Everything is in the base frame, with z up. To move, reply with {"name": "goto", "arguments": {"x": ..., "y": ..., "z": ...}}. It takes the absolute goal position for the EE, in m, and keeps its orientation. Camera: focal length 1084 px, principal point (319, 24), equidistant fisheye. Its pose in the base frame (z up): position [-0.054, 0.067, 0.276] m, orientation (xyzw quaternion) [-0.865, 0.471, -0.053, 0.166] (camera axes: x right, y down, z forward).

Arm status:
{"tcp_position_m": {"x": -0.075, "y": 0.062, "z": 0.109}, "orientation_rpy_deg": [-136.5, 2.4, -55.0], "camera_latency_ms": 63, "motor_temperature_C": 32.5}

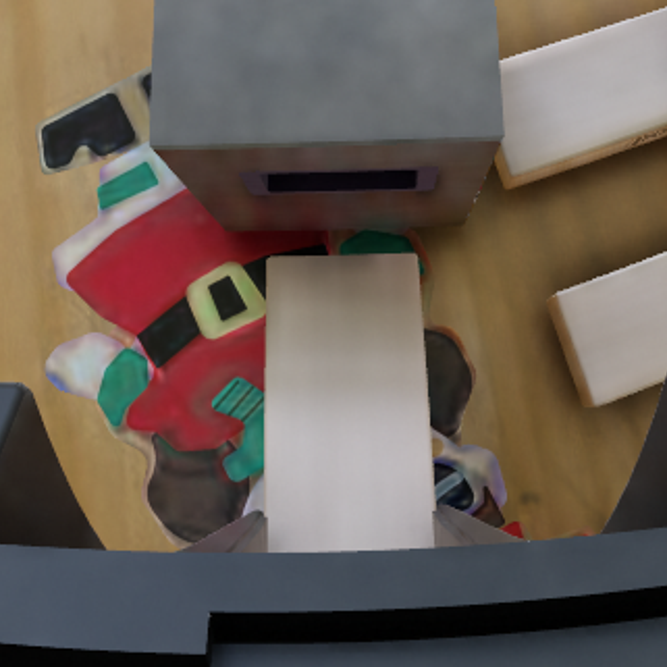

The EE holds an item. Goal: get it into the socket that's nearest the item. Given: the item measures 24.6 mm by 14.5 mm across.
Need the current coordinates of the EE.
{"x": -0.075, "y": 0.062, "z": 0.109}
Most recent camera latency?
63 ms
